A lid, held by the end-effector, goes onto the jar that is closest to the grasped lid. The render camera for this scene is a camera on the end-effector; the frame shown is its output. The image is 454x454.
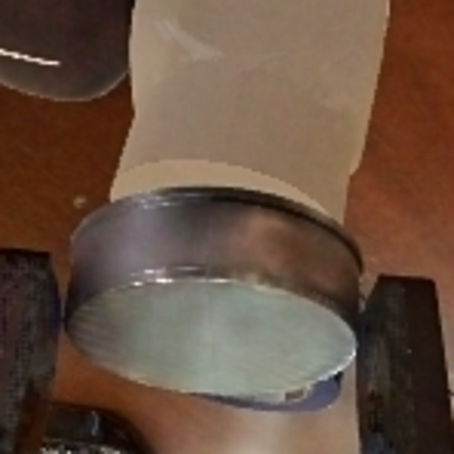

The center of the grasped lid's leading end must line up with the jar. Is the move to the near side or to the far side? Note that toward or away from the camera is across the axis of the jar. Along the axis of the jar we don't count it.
far side
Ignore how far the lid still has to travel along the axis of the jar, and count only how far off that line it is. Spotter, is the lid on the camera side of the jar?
Yes
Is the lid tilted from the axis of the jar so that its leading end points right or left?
left
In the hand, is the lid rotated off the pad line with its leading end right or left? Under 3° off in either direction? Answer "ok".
ok
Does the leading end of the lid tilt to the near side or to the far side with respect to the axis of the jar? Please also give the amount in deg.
2° to the far side
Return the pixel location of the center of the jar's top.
(223, 225)
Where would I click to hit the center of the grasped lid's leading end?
(216, 262)
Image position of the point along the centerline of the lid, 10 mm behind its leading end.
(211, 328)
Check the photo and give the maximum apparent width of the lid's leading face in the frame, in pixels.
293
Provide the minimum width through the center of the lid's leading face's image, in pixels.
137
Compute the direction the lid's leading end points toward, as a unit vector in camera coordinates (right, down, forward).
[0.05, -0.73, 0.68]
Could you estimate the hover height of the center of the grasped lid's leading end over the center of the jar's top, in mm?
8
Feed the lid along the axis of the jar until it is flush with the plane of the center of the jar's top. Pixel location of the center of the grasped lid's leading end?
(227, 212)
